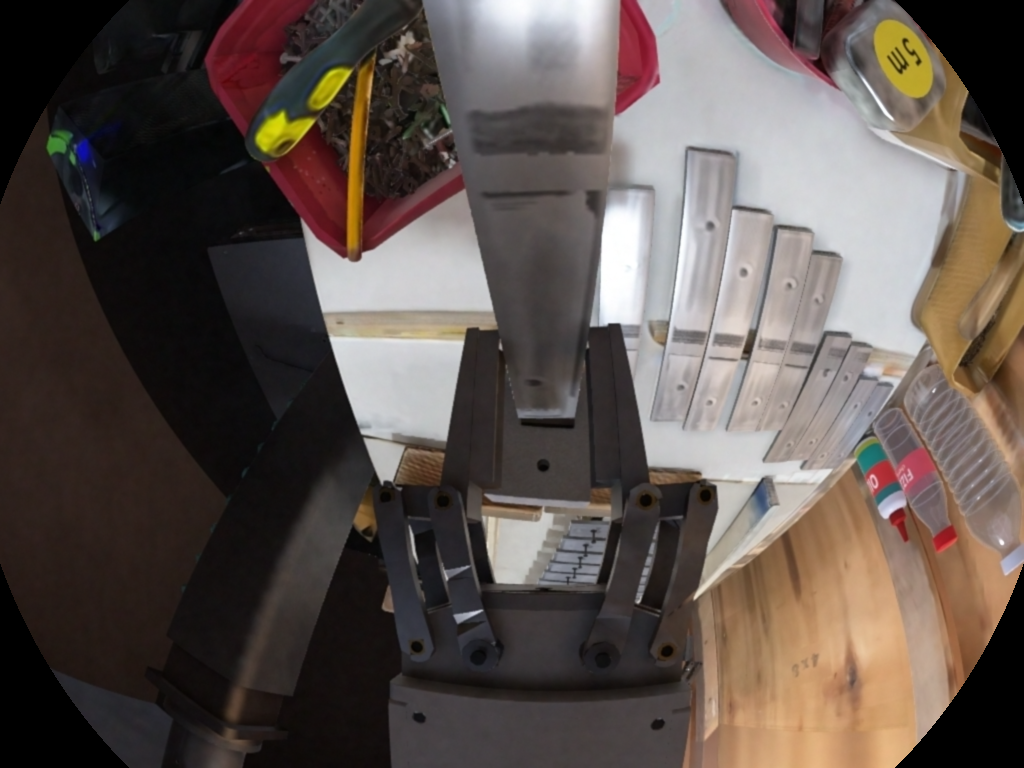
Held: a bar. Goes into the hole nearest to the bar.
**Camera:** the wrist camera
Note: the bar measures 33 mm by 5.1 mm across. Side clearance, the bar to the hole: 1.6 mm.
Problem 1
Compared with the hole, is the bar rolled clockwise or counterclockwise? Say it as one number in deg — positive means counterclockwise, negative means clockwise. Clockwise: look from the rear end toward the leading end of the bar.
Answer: 5

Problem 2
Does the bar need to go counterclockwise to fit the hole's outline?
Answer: No

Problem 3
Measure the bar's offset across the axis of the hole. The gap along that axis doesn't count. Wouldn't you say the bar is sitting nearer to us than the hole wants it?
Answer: Yes
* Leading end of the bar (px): (546,413)
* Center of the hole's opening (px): (546,421)
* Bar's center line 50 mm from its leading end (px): (545,375)
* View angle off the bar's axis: 20°
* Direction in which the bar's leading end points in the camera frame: [0.09, 0.42, 0.90]
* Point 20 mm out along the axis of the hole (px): (546,410)
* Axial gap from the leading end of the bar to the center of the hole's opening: 24 mm
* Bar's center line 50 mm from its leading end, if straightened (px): (545,376)
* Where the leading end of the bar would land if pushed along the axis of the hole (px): (546,426)
